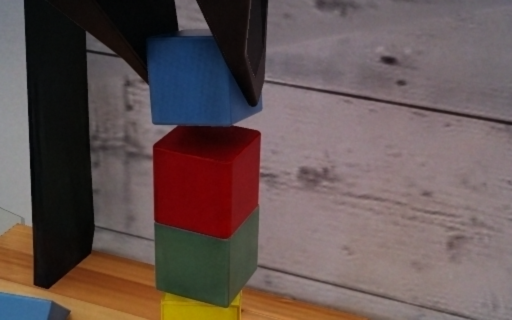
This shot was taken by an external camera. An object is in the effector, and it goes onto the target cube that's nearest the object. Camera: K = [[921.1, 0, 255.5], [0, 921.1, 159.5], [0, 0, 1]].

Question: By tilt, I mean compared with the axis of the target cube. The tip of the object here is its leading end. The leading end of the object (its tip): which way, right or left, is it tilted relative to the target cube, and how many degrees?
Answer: Right, 4°

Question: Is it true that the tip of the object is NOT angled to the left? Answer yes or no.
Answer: yes

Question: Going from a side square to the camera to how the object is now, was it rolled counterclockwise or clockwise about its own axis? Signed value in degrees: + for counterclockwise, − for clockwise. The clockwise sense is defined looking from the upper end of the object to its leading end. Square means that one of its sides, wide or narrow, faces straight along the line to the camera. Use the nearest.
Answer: -25

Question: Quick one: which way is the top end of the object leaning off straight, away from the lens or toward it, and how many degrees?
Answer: Away from the lens, 14°

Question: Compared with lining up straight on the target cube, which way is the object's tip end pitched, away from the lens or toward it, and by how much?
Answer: Toward the lens, 14°

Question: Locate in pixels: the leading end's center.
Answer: x=208, y=118

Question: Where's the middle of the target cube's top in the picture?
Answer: x=208, y=138

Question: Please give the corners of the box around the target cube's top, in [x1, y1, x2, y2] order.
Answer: [149, 115, 264, 163]

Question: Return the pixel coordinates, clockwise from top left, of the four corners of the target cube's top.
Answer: x=149, y=146, x=188, y=115, x=264, y=130, x=230, y=163

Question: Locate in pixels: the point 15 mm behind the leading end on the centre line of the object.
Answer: x=205, y=74

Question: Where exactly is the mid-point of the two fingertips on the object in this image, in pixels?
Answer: x=213, y=91

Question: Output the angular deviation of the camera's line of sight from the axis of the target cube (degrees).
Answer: 65

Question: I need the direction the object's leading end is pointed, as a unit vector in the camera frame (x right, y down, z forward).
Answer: [0.05, 0.98, 0.21]

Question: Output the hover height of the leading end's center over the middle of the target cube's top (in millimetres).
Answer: 7.4

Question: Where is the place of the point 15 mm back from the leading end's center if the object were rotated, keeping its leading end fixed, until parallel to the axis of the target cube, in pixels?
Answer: x=209, y=76

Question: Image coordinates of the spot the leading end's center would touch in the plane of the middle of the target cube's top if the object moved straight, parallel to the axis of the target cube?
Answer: x=208, y=138

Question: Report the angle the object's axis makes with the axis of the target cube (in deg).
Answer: 14
